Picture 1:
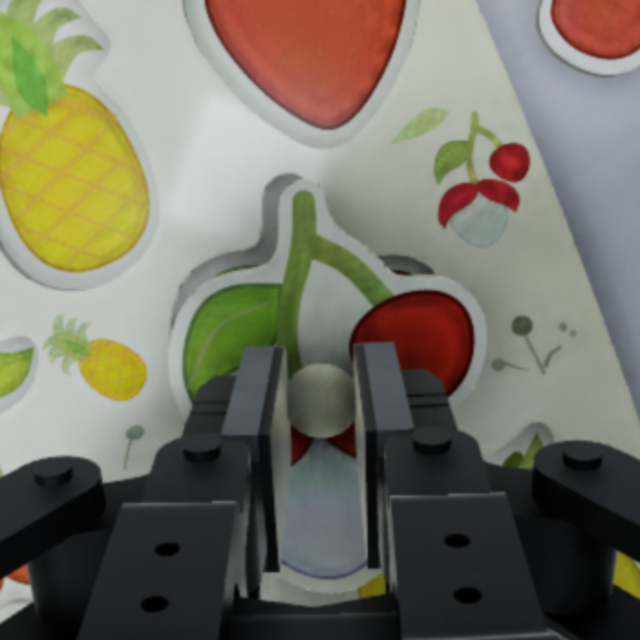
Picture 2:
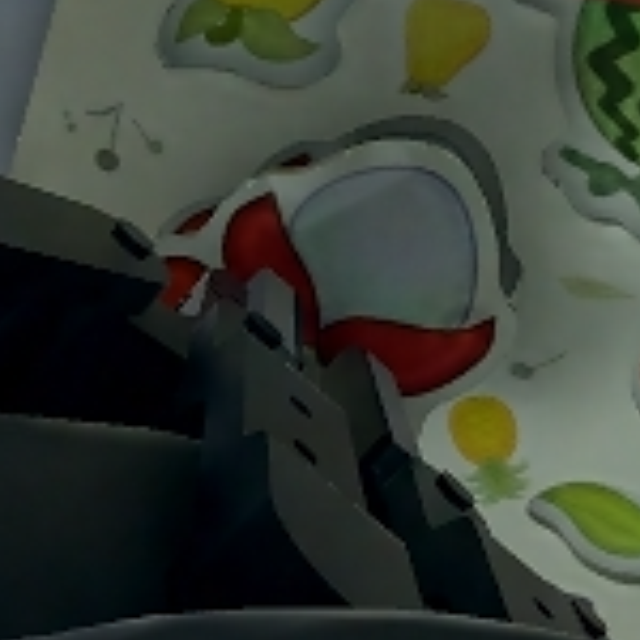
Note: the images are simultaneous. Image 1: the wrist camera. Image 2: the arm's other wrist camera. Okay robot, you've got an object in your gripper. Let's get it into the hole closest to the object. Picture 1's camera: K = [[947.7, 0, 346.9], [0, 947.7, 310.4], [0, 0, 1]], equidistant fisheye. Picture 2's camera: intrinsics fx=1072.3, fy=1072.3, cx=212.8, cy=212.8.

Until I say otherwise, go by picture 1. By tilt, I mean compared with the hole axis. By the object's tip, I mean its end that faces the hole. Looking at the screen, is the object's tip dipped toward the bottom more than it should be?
No

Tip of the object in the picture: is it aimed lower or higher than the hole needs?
higher

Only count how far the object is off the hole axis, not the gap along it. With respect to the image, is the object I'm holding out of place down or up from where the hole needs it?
down

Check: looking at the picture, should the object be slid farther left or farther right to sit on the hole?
Farther left

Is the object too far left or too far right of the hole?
right

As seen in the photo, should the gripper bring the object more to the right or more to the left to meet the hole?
It should bring it more to the left.
